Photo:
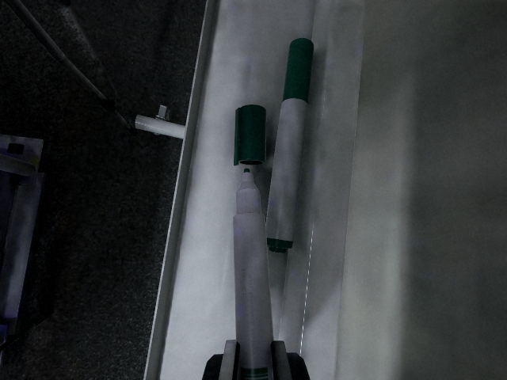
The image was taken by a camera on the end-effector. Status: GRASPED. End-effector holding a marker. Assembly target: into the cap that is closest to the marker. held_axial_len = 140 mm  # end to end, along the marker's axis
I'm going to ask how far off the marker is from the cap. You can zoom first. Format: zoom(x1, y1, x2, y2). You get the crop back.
zoom(190, 130, 290, 230)
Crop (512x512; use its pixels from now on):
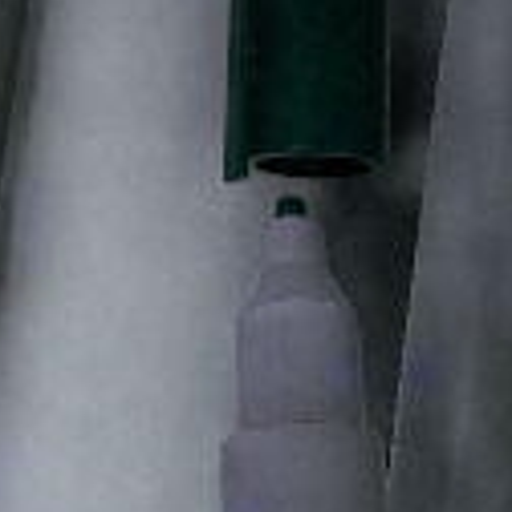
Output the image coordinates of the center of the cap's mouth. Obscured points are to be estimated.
(313, 166)
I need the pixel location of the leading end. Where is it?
(289, 198)
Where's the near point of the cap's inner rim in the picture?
(314, 154)
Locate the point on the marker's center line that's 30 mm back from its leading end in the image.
(301, 445)
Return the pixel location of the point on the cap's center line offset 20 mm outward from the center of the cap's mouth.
(308, 332)
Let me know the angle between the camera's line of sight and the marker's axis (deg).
61 deg
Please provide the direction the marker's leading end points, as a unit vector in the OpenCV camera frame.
[-0.05, -0.91, 0.40]
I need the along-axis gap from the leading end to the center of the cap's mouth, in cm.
0.47 cm
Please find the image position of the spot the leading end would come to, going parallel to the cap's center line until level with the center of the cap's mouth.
(291, 158)
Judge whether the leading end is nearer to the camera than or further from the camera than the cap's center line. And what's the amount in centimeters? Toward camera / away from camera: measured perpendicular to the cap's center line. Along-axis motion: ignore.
Hard to tell from this view: probably between 0.70 cm nearer and 0.40 cm further. A closer look or another angle would help.
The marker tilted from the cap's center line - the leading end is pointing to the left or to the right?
left
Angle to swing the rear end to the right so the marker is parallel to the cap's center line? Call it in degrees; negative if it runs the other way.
-4
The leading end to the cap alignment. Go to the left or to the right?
right
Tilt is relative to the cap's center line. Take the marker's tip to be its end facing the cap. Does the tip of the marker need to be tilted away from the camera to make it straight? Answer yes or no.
no
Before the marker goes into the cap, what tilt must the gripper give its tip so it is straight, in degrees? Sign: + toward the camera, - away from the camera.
+19°
